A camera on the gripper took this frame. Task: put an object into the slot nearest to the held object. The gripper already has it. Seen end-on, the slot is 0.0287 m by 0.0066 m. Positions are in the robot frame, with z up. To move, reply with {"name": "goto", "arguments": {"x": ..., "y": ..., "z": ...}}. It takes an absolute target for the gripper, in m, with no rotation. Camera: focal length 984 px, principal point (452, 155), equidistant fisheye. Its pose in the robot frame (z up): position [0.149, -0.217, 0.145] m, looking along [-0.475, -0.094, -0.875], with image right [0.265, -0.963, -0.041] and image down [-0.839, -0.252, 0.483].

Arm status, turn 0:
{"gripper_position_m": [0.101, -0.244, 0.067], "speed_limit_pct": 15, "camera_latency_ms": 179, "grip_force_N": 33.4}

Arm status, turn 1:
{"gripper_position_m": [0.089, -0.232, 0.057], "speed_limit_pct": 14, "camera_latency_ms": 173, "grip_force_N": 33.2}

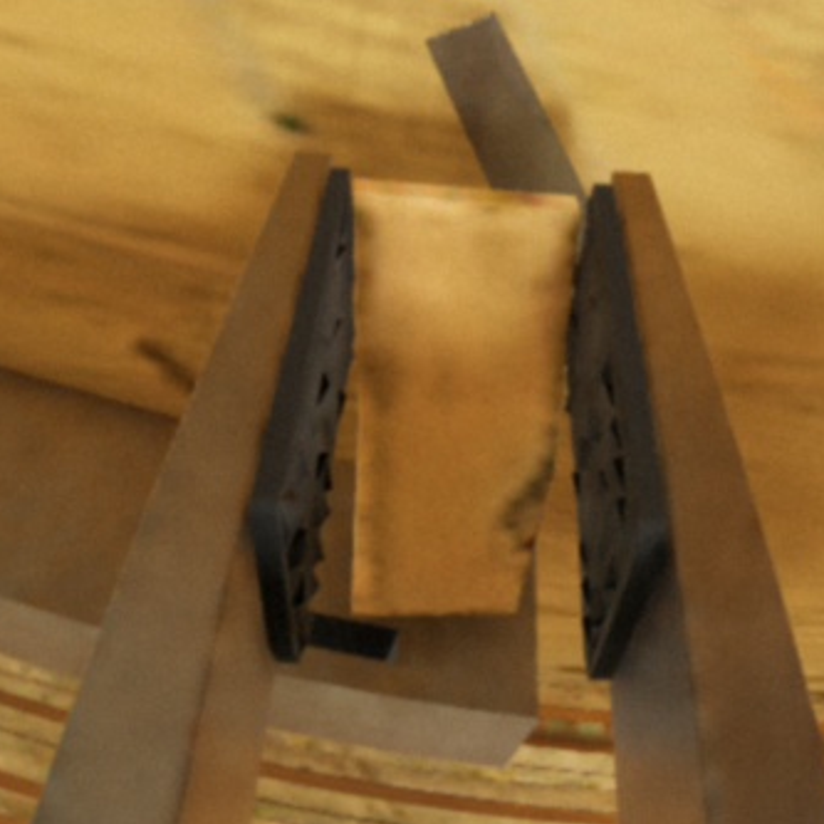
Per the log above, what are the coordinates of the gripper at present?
[0.089, -0.232, 0.057]
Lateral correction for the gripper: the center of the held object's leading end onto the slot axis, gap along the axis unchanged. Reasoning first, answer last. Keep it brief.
Now at [0.089, -0.232, 0.057]
Move by [0.000, 0.017, 0.000]
x: 0.089 + 0.000 = 0.089
y: -0.232 + 0.017 = -0.215
z: 0.057 + 0.000 = 0.057
So: {"name": "goto", "arguments": {"x": 0.089, "y": -0.215, "z": 0.057}}
